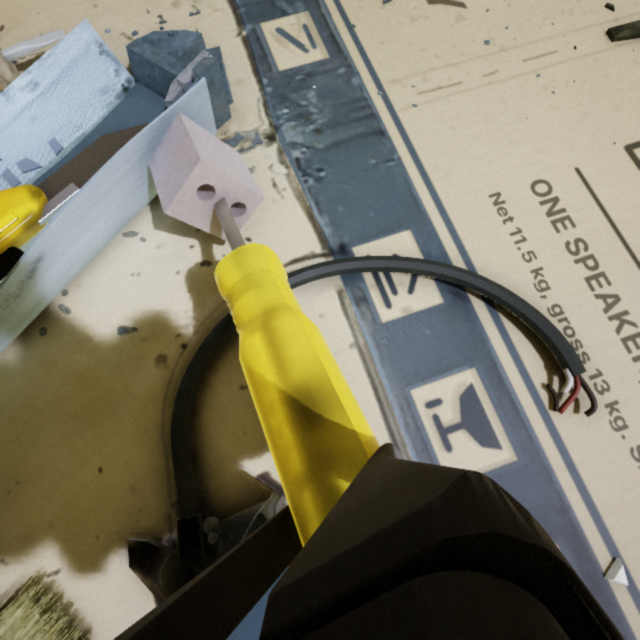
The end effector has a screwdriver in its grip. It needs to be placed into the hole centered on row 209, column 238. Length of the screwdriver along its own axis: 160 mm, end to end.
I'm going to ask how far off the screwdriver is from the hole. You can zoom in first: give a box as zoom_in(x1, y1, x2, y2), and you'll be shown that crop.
zoom_in(170, 160, 270, 260)
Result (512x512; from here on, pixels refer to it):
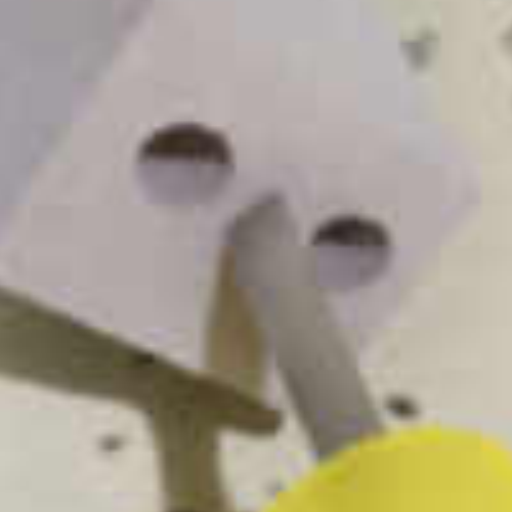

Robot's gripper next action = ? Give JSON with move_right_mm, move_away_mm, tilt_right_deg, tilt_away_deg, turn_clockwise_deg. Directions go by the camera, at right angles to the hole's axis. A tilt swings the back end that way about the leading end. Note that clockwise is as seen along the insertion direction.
{"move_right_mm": 6.3, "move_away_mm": 8.6, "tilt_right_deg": 1, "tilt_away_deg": 1, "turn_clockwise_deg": 0}
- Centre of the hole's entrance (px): (348, 255)
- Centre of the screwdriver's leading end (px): (250, 211)
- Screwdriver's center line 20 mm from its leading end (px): (308, 345)
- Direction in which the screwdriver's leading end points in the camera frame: [-0.39, -0.74, 0.55]
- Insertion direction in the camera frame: [-0.41, -0.74, 0.54]
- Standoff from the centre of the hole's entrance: 0.3 mm
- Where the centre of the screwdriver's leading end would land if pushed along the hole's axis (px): (249, 209)
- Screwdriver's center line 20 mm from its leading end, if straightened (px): (312, 345)
